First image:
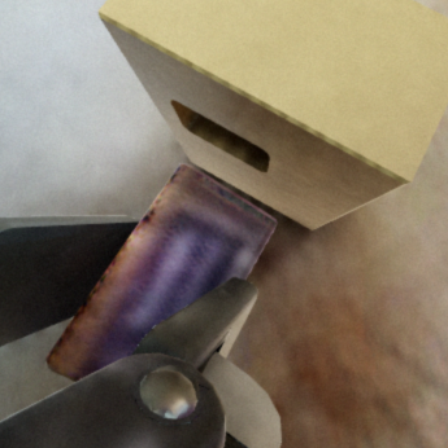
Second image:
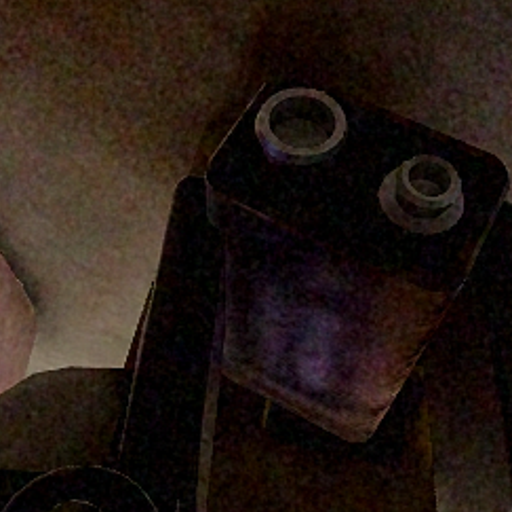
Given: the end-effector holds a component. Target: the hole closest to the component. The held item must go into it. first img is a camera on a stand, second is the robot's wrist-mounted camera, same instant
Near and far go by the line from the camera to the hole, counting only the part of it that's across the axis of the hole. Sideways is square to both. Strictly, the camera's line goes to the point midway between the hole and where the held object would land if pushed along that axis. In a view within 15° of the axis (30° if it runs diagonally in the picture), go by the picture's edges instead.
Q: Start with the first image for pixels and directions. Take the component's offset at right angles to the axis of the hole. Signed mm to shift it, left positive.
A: 8.5 mm
